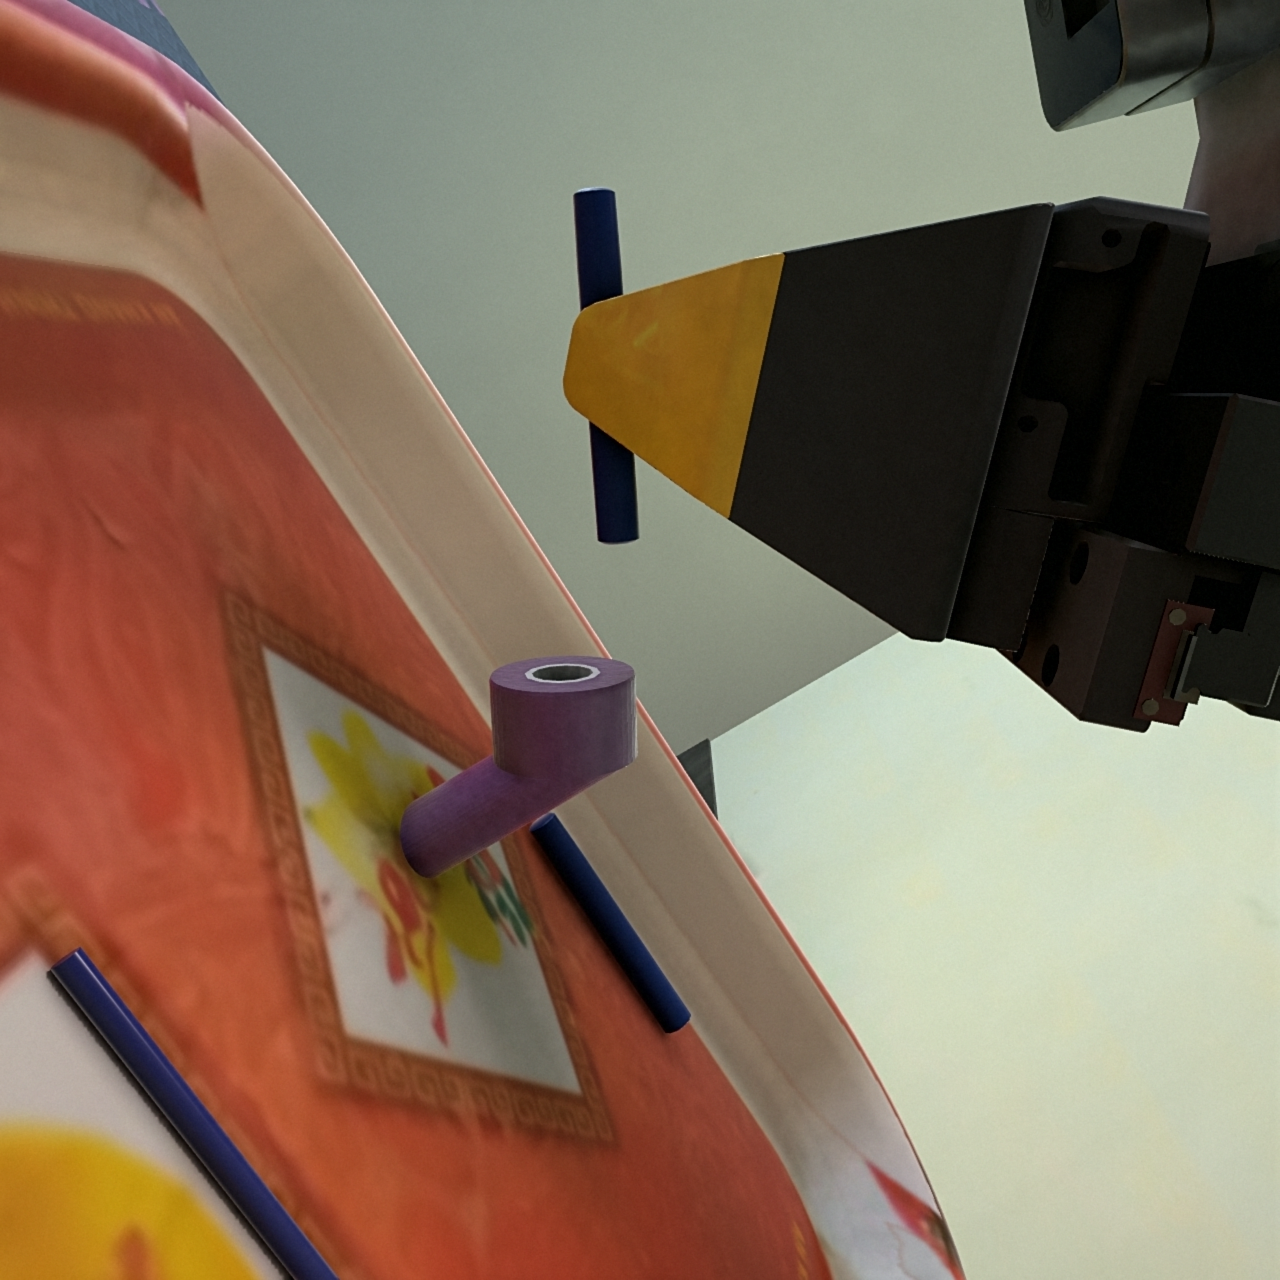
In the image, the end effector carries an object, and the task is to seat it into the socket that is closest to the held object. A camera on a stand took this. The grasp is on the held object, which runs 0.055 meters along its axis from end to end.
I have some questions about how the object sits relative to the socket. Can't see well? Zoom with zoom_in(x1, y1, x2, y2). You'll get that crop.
zoom_in(500, 410, 820, 730)
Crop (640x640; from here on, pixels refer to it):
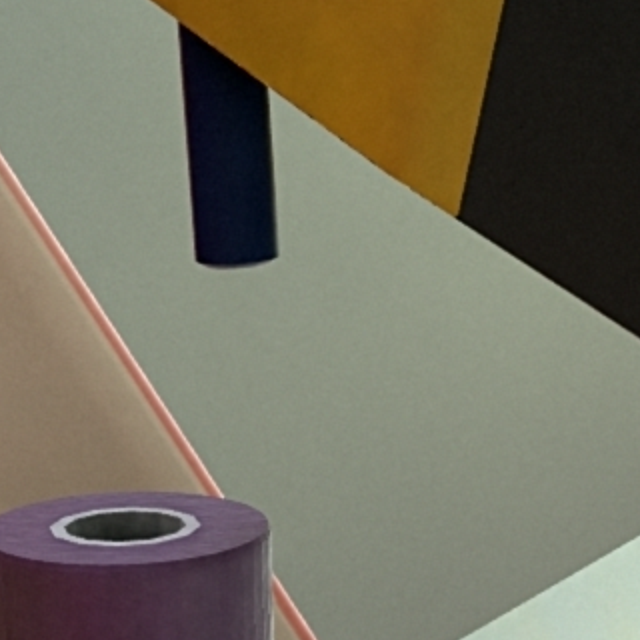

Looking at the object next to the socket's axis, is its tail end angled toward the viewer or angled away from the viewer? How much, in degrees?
2° away

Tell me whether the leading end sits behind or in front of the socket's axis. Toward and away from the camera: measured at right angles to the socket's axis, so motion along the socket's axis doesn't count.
behind
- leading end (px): (238, 265)
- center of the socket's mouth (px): (125, 526)
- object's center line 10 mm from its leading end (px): (229, 142)
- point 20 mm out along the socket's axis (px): (116, 285)
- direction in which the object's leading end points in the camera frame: [0.07, 0.98, 0.20]

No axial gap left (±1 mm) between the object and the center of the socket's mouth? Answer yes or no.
no
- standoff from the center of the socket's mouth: 20.9 mm
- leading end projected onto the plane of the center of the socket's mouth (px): (244, 511)
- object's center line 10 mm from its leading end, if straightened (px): (234, 142)
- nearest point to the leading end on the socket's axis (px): (115, 275)
